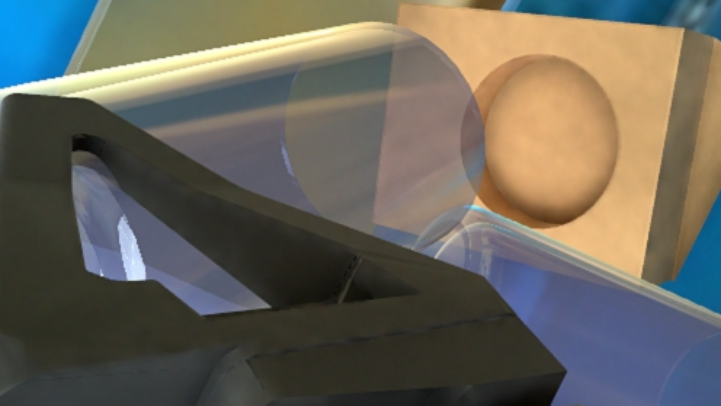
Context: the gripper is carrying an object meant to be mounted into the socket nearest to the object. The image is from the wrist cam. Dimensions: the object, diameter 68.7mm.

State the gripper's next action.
Tilt the object's tail end 10° up in the image and 7° away from the camera, pivoting on its leading end. Move the object 2.1 mm down in the image and 13.2 mm away from the camera. Then slide it straight in.
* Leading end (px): (378, 140)
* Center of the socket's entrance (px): (534, 142)
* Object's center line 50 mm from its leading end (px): (280, 178)
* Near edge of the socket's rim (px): (618, 139)
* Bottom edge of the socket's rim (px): (536, 229)
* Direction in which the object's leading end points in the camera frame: [0.45, -0.24, 0.86]
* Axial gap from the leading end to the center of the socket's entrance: 130.0 mm
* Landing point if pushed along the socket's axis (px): (563, 136)
